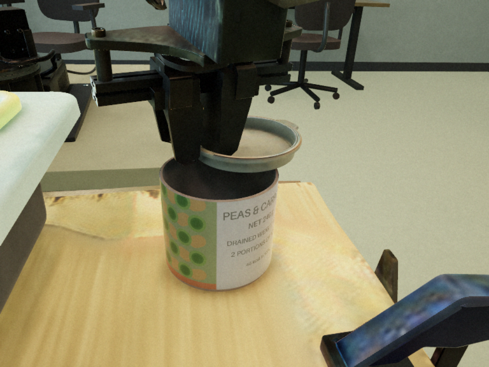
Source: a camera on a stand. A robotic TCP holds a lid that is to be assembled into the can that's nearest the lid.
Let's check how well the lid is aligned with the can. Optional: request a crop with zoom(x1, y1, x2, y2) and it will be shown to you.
zoom(130, 30, 380, 280)
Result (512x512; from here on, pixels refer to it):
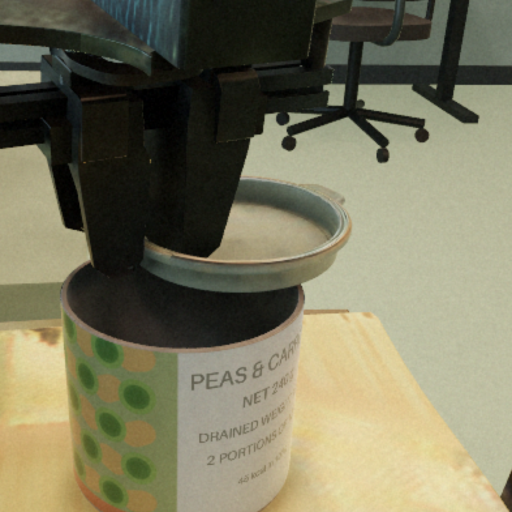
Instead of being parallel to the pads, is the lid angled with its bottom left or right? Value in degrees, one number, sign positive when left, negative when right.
-0.2
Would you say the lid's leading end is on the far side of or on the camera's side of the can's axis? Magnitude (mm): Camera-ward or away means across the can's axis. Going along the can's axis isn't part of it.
Far side, 23.0 mm
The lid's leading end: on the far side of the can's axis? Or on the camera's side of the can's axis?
Far side
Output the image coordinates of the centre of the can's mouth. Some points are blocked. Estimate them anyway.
(183, 288)
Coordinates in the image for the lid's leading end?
(234, 244)
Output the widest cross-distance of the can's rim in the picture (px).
231 px
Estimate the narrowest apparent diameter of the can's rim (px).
105 px
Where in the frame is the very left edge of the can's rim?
(67, 284)
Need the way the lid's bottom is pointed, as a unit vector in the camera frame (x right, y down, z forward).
[-0.03, 0.87, 0.50]
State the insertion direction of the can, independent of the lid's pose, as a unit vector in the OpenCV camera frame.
[-0.04, 0.88, 0.48]
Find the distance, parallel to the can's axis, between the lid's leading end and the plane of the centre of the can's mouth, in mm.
2.6 mm
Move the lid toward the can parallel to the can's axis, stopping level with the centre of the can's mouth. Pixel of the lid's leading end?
(233, 253)
